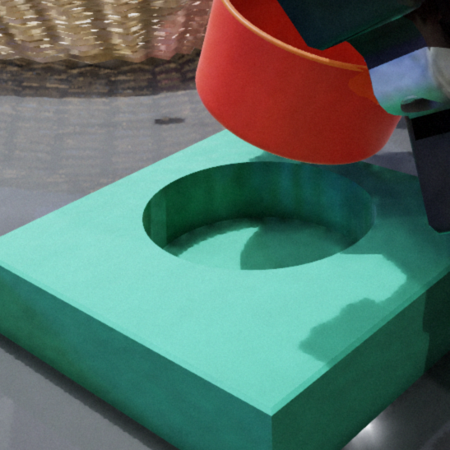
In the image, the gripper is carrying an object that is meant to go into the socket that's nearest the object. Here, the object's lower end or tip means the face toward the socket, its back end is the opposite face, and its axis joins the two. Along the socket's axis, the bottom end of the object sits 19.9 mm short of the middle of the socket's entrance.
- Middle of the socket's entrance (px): (255, 209)
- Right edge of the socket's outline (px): (375, 206)
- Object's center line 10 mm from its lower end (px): (300, 78)
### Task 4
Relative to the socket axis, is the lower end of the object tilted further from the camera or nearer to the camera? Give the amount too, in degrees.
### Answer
11° further
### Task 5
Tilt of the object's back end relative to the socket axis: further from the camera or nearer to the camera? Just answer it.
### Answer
Nearer
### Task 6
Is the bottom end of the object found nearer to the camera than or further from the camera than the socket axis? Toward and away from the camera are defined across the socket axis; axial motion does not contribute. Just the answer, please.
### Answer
Further
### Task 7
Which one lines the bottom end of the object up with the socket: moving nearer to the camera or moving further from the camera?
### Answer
Nearer
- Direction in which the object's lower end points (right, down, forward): [-0.22, 0.76, 0.61]
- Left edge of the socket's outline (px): (141, 211)
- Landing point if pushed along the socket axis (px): (289, 167)
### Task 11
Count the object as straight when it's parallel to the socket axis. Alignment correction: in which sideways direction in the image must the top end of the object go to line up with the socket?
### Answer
Left
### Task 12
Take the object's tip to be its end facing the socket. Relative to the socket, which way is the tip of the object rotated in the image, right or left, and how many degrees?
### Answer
Left, 19 degrees
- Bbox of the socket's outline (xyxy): [142, 161, 376, 269]
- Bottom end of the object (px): (288, 106)
